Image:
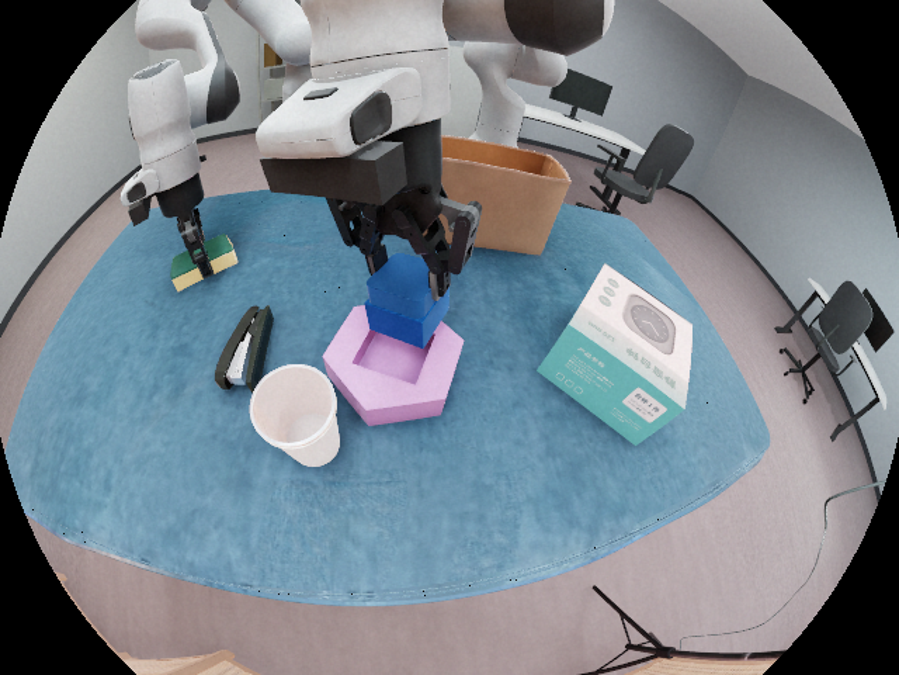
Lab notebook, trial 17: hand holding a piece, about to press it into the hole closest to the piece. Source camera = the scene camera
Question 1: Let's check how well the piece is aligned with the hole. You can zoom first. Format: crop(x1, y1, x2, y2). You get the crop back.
crop(320, 250, 510, 440)
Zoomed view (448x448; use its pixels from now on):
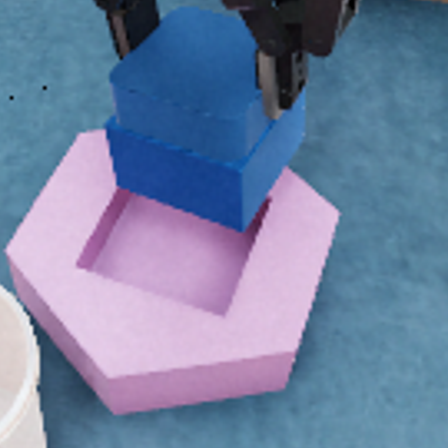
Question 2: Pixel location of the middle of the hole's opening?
[176, 230]
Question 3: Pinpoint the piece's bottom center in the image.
[211, 161]
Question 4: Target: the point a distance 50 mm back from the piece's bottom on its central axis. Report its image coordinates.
[205, 77]
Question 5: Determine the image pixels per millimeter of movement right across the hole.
2.2
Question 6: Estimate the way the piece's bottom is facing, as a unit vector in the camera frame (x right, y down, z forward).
[-0.03, 0.66, 0.75]
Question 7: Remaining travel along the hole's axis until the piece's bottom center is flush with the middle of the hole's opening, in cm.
Unclear at this size: about 0 to 2.8 cm. A closer look would help.
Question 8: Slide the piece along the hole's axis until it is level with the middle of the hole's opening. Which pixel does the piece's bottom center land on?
[209, 183]
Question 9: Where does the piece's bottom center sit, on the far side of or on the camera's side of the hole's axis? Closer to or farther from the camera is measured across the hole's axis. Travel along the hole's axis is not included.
far side
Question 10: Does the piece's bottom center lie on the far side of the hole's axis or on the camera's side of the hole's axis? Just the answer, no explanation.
far side
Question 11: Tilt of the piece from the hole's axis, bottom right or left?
right
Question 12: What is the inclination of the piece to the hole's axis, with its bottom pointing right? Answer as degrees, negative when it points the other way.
7
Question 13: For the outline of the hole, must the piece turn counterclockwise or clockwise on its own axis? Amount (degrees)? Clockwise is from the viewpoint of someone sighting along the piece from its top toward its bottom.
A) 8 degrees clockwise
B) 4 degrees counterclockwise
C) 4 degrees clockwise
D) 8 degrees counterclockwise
D
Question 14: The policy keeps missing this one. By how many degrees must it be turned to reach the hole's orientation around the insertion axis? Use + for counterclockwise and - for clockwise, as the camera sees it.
8°
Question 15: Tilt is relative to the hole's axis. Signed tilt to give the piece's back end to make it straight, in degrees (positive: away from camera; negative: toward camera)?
-3°
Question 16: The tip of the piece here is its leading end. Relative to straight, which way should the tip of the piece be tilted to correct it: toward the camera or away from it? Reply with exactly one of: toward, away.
away
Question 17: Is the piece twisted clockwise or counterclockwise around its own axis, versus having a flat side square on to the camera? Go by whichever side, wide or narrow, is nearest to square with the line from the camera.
clockwise
